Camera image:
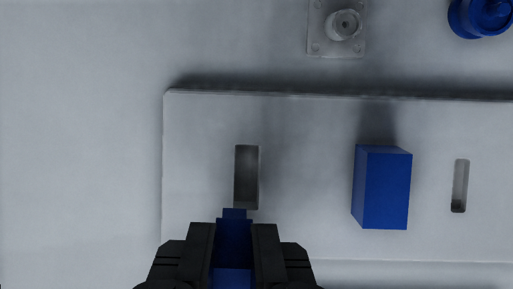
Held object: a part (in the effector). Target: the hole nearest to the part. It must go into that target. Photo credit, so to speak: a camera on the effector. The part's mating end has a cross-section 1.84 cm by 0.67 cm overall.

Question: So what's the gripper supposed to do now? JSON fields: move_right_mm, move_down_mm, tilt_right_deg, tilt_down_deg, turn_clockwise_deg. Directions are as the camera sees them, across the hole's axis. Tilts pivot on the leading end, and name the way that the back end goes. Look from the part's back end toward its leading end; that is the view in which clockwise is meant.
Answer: {"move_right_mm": 4.1, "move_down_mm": -15.9, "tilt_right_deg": 1, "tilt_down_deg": -10, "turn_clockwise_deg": -2}
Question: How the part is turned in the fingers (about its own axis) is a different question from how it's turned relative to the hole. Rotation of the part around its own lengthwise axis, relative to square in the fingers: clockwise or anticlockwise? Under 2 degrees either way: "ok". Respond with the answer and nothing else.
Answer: ok
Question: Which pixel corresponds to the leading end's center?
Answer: (233, 237)
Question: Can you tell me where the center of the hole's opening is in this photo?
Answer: (246, 177)
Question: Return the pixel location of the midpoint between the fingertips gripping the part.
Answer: (232, 269)
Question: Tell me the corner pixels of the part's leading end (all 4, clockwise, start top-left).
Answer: (222, 207), (246, 208), (243, 266), (220, 265)
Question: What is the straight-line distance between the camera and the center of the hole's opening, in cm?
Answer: 17.7 cm
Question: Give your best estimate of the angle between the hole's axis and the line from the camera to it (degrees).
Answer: 11.7 degrees
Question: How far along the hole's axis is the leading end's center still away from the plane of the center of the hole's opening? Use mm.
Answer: Can't tell exactly from nearly end-on: roughly 0 to 19 mm. A side view would help.
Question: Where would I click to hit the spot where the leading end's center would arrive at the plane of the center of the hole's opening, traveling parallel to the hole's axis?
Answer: (233, 230)
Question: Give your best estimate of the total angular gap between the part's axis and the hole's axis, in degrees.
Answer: 9.9 degrees
